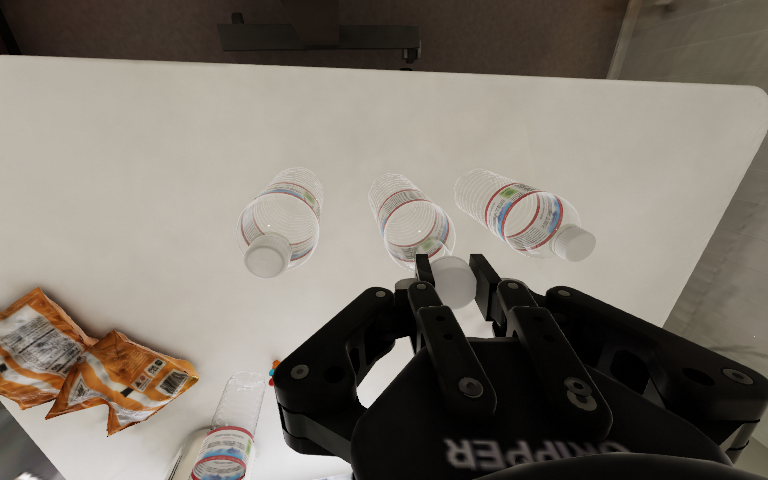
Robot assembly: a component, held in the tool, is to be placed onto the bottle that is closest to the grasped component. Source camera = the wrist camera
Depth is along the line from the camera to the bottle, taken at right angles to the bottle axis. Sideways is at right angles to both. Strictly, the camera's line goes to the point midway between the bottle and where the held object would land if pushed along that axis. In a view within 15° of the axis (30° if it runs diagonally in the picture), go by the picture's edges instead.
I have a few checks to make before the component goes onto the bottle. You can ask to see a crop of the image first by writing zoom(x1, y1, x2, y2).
zoom(360, 210, 490, 340)
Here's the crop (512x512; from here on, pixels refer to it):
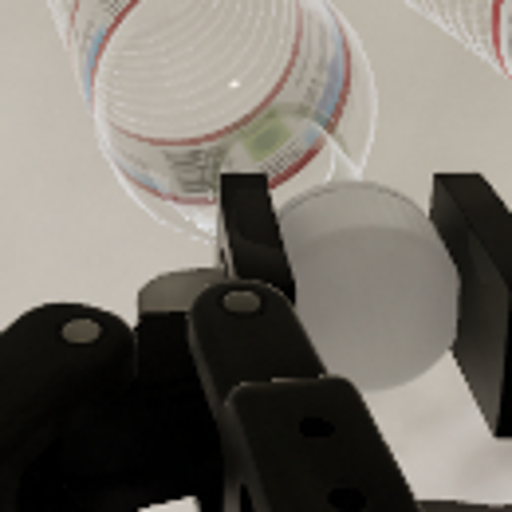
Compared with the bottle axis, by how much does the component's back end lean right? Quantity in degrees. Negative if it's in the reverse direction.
-6.7
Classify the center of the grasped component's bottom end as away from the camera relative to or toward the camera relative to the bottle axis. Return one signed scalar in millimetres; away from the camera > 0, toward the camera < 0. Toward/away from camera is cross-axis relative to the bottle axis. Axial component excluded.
-14.9
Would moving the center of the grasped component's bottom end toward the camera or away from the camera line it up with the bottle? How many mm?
Away, 14.9 mm
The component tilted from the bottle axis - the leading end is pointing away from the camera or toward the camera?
Away
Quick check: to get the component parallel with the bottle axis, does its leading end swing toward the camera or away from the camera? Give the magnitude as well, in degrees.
Toward, 10.7 degrees
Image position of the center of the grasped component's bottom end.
(345,264)
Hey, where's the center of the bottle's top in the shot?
(280,172)
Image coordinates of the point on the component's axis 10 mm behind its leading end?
(358,296)
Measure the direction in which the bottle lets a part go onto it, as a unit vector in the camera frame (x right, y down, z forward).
[-0.16, -0.41, 0.90]
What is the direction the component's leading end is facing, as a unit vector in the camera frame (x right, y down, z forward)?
[0.04, -0.33, 0.94]
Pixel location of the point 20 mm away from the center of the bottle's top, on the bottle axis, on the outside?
(314,221)
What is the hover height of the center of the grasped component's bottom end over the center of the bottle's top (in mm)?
53.9 mm
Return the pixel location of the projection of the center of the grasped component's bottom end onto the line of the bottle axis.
(389,326)
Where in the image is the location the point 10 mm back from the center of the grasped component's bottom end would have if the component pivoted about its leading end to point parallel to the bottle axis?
(371,301)
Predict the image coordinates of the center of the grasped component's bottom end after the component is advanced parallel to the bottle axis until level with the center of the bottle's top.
(243,119)
